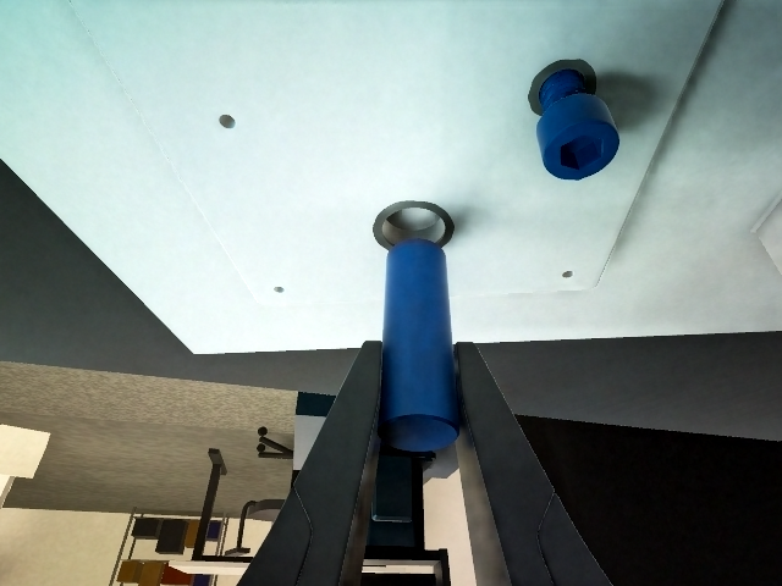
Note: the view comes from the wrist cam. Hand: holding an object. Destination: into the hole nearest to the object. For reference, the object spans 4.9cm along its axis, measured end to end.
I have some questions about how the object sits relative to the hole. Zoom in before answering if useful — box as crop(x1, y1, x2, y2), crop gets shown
crop(230, 160, 610, 540)
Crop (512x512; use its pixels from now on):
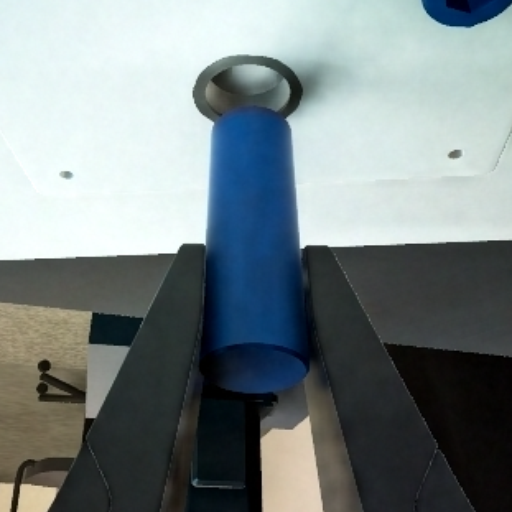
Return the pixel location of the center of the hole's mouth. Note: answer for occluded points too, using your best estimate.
(247,95)
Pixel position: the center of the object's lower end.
(251,134)
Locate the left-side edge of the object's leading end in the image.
(210,135)
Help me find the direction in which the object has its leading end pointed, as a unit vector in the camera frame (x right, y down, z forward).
[0.03, -0.74, 0.67]
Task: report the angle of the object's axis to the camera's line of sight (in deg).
44
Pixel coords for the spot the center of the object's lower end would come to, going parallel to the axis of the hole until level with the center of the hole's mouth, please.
(250,106)
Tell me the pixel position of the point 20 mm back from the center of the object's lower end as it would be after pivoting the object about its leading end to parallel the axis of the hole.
(253,221)
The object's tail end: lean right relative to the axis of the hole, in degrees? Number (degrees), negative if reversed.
0
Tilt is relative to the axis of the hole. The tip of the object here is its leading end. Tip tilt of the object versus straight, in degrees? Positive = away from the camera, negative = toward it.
+7°
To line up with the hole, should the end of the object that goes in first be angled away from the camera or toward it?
toward
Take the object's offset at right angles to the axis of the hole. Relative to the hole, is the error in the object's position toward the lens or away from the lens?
Away from the lens
